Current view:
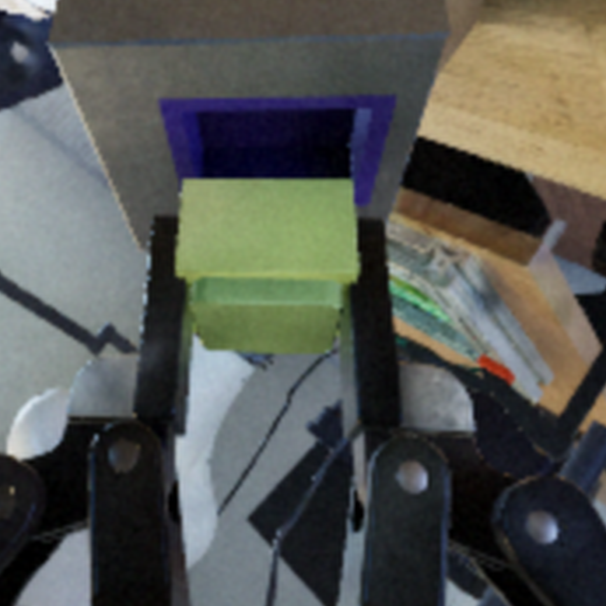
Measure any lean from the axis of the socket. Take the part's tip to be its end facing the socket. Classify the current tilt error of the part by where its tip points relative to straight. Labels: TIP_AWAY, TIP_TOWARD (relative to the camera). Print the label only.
TIP_AWAY
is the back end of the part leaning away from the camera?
no
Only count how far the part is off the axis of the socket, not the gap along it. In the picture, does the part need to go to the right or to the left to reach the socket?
It needs to go to the right.
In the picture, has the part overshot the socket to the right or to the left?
It has overshot to the left.
